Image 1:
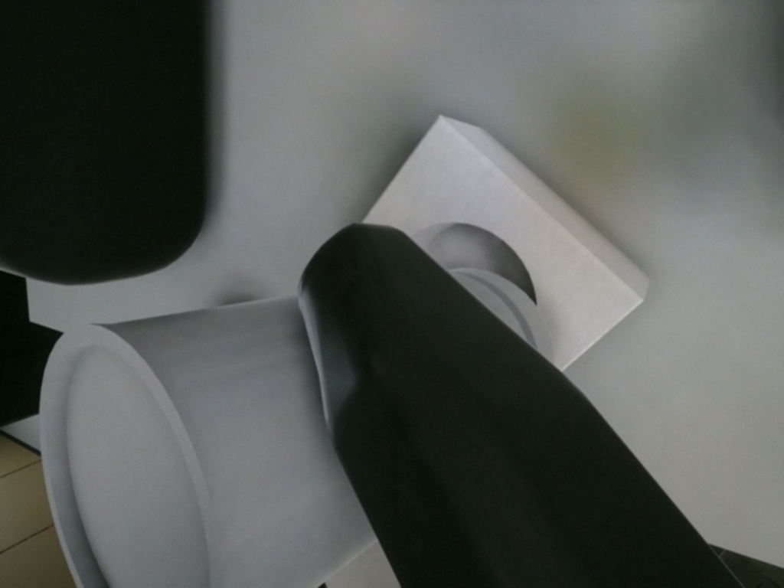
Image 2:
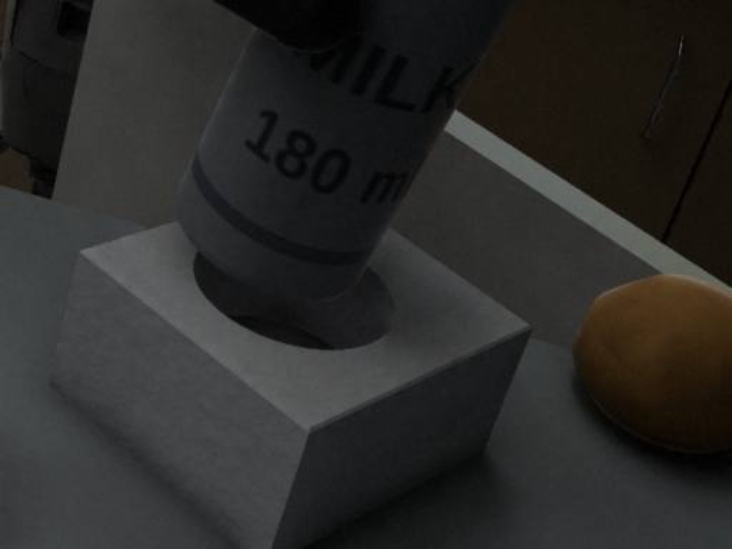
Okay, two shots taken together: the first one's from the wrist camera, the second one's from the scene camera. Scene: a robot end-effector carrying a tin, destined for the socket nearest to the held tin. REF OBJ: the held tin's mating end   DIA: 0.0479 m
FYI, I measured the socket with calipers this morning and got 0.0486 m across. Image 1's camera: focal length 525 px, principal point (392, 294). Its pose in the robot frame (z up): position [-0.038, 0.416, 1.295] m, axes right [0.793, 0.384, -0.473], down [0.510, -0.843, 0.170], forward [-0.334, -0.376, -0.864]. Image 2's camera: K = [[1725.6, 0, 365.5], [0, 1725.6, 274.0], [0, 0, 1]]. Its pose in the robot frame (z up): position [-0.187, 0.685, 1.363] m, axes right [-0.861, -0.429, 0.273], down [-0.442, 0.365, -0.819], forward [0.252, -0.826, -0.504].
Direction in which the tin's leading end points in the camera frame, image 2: [-0.42, 0.75, 0.51]
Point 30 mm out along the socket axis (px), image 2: (329, 177)
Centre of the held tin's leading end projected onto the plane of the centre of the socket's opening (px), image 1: (480, 347)
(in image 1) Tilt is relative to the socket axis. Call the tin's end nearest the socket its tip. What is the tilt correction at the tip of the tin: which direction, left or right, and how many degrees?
Left, 9°
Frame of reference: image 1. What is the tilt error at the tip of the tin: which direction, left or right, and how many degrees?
Right, 9°
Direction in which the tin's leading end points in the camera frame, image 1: [0.61, -0.12, 0.79]
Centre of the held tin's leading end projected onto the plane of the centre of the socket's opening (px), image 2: (263, 252)
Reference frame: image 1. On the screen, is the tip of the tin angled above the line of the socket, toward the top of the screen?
No
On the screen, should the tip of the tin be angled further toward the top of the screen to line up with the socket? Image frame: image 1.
Yes
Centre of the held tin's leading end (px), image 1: (474, 351)
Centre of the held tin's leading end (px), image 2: (267, 237)
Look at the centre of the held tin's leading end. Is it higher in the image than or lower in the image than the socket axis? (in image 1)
Lower
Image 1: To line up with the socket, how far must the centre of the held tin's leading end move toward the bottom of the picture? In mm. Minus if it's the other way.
-12
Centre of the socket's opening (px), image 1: (453, 305)
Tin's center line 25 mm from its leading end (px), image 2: (310, 154)
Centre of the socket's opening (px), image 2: (295, 286)
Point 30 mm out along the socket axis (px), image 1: (407, 329)
